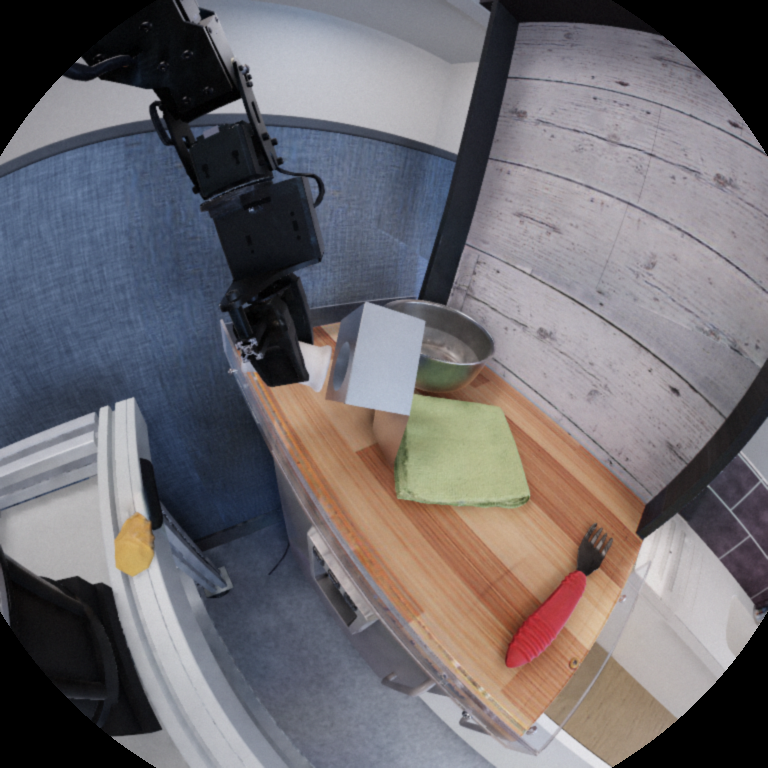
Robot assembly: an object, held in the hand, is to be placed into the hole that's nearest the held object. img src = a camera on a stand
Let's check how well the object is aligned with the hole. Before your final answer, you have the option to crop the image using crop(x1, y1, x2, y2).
crop(270, 310, 380, 420)
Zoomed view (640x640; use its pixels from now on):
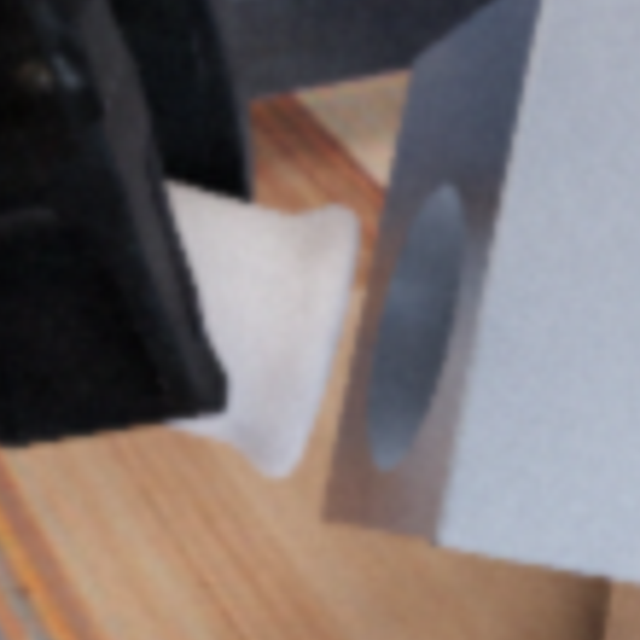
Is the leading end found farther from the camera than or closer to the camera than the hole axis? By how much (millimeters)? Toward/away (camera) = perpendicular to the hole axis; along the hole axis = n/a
Unclear from this view: probably between 3.0 mm farther and 14.0 mm farther. I'd look again from closer, or from another side.
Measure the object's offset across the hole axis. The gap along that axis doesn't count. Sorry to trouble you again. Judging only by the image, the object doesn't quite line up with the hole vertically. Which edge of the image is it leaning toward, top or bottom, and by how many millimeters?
Bottom, 4.1 mm
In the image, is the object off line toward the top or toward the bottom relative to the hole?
Toward the bottom
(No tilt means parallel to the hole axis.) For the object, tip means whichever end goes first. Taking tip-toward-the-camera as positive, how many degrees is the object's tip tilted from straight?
5 degrees
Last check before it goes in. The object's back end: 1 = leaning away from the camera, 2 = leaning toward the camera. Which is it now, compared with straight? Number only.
1
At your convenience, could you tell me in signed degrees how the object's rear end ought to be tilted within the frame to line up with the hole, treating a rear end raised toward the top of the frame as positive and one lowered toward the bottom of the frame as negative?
-3°
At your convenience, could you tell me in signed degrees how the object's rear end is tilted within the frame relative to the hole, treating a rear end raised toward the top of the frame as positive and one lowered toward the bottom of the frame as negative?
+3°
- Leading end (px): [321, 345]
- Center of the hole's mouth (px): [412, 326]
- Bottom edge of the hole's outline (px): [381, 469]
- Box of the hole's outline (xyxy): [368, 185, 463, 470]
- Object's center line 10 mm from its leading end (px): [233, 321]
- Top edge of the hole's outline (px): [445, 185]
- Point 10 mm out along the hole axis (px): [323, 306]
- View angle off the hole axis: 76 degrees
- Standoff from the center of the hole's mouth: 8.1 mm
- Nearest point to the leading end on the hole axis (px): [340, 310]
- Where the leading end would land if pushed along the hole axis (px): [392, 361]
